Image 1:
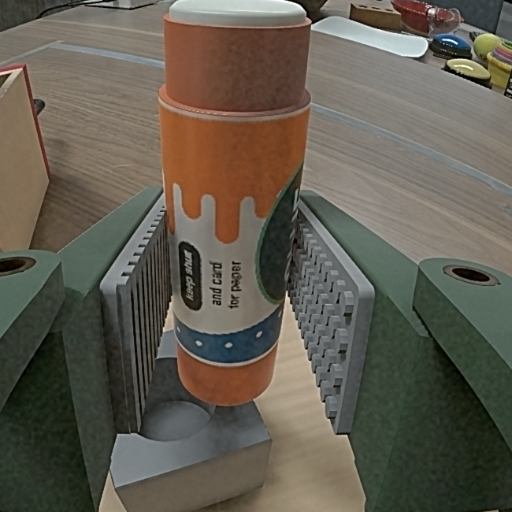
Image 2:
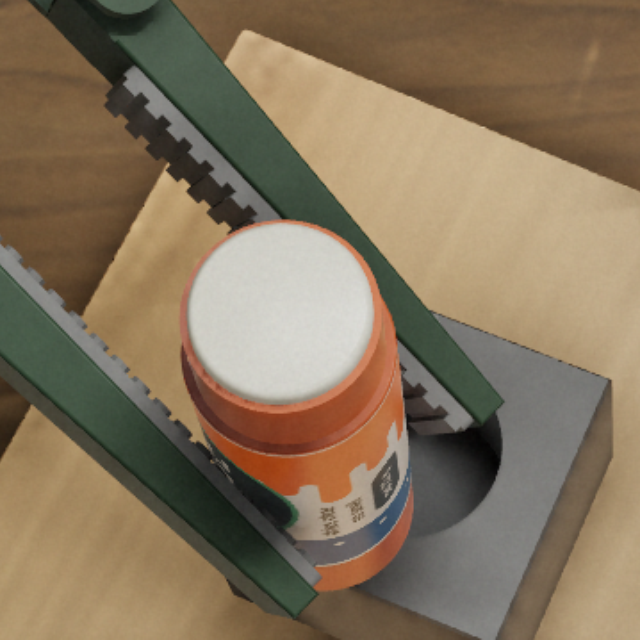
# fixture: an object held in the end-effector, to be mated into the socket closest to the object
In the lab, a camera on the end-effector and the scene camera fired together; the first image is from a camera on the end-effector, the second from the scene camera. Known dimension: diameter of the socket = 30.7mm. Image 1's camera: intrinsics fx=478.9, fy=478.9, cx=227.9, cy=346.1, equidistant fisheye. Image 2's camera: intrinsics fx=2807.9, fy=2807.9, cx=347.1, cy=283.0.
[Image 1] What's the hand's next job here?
Swing the object's tail end 3.8° closer to the camera, pivoting on its leading end. Shift the object 18.1 mm left. Then push it straight in.
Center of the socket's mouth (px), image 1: (167, 397)
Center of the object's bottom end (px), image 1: (226, 367)
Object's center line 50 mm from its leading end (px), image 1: (230, 216)
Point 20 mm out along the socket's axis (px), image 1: (160, 358)
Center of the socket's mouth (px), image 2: (405, 445)
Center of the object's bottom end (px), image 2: (324, 504)
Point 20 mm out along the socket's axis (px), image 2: (396, 403)
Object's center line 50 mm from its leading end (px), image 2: (303, 412)
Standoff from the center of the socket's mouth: 14.2 mm
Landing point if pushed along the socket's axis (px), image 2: (333, 531)
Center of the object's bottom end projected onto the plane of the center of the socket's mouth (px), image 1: (225, 393)
